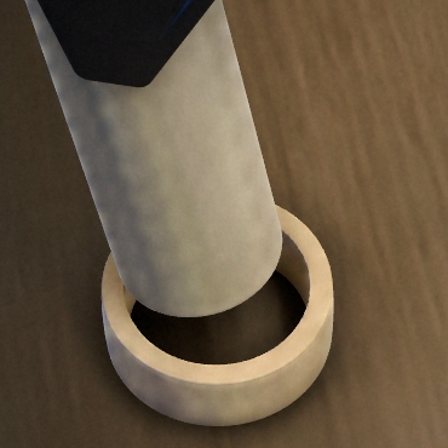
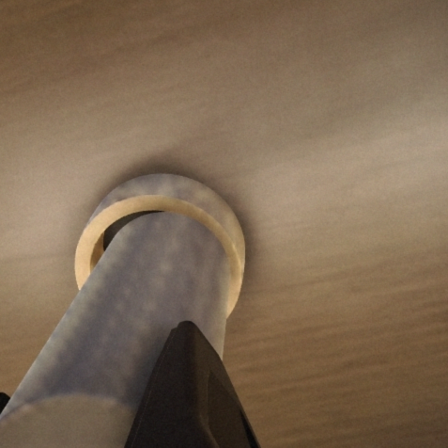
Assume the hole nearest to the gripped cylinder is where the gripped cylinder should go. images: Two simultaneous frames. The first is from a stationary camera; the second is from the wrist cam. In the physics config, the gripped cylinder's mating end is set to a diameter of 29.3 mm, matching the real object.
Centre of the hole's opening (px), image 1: [217, 284]
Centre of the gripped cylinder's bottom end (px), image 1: [200, 251]
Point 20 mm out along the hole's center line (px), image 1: [213, 219]
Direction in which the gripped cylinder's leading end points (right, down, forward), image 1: [0.12, 0.61, 0.78]
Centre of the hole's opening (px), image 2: [156, 274]
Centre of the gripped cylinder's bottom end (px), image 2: [166, 272]
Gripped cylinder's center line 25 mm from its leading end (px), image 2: [153, 312]
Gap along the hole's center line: 5.2 mm
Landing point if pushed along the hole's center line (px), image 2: [169, 262]
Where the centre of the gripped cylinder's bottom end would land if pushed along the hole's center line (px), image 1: [201, 267]
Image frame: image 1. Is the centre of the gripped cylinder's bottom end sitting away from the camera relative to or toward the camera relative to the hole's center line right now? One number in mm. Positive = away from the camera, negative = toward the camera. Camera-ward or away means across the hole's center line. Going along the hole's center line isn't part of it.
3.8
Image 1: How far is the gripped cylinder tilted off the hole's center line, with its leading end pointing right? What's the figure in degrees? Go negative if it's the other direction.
8
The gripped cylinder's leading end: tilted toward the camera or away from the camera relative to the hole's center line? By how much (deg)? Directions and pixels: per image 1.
4° toward
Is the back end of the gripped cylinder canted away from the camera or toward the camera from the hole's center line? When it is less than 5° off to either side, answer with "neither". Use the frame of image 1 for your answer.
neither
